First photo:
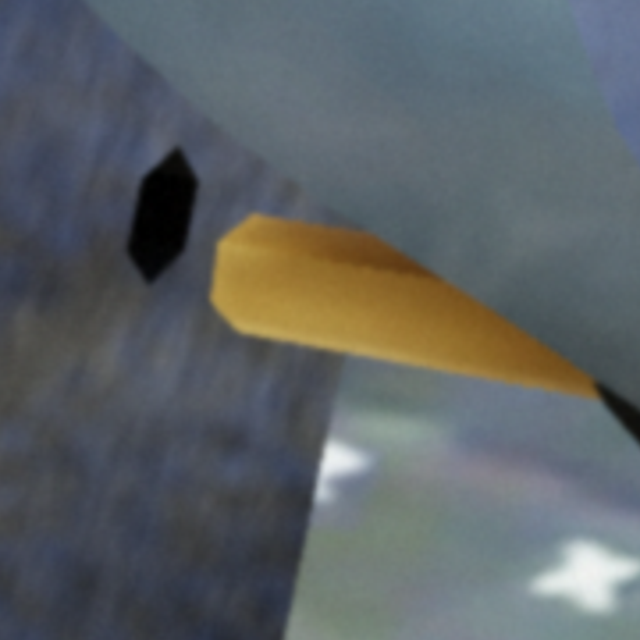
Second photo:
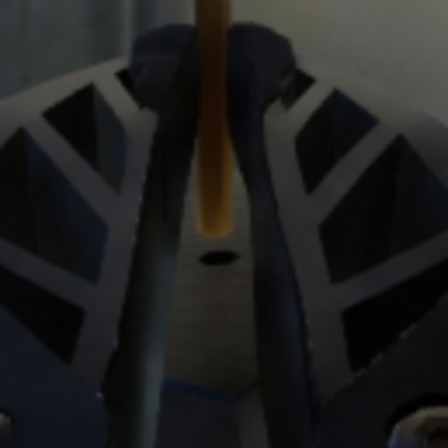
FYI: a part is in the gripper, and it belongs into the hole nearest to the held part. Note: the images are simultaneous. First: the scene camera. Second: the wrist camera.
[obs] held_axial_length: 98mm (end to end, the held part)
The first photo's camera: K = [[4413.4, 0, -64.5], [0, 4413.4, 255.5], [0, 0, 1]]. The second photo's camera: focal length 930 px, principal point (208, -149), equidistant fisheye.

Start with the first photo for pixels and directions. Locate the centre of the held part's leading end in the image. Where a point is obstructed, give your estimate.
(245, 272)
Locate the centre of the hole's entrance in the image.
(163, 215)
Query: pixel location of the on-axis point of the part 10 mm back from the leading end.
(451, 309)
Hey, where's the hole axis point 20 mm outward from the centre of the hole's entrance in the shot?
(620, 332)
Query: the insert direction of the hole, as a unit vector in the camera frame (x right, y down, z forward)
[-0.85, -0.23, 0.48]
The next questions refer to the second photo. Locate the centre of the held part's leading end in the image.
(214, 230)
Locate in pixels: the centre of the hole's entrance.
(219, 257)
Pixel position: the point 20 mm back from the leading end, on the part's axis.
(213, 100)
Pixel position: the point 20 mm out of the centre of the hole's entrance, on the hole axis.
(202, 121)
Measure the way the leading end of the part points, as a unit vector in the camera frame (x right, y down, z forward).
[0.01, 0.99, 0.14]
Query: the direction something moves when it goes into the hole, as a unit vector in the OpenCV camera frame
[0.11, 0.99, -0.04]
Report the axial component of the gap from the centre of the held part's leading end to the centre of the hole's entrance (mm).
3
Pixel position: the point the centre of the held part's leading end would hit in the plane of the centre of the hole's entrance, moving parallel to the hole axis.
(217, 252)
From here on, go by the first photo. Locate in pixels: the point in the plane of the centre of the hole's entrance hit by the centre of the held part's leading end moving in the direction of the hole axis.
(170, 253)
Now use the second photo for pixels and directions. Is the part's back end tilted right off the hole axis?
Yes
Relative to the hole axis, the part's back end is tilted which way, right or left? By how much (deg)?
5 degrees right
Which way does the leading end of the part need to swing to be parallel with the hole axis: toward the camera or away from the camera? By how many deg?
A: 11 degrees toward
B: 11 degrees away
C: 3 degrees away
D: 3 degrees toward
A
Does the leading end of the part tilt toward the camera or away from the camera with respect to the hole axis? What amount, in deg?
11 degrees away
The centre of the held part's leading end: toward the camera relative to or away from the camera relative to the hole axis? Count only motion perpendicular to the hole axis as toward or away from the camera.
Away
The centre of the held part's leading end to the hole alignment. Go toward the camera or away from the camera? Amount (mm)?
2 mm toward
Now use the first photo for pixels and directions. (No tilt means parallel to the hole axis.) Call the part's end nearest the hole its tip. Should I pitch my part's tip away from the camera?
No.
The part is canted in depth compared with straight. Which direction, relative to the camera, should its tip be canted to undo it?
Toward the camera
